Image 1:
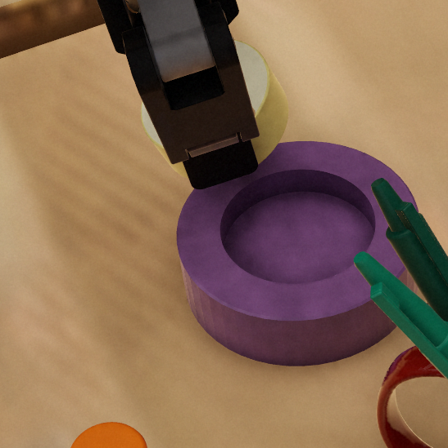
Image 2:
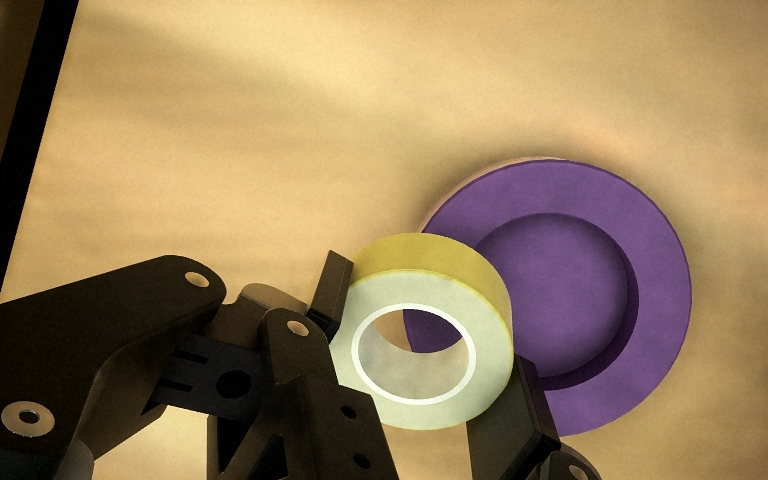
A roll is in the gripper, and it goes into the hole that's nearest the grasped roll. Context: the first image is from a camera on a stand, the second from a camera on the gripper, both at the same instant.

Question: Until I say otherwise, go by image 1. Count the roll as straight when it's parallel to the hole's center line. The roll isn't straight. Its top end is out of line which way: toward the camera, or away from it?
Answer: toward

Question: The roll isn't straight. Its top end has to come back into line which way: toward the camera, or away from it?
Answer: away

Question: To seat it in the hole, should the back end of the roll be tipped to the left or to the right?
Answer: right

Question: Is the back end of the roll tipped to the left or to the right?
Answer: left

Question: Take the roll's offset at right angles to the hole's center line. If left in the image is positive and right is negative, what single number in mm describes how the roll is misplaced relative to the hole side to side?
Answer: +19.7 mm

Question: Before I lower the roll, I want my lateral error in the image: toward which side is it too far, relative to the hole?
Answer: The left.

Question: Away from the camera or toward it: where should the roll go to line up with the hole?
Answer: Toward it
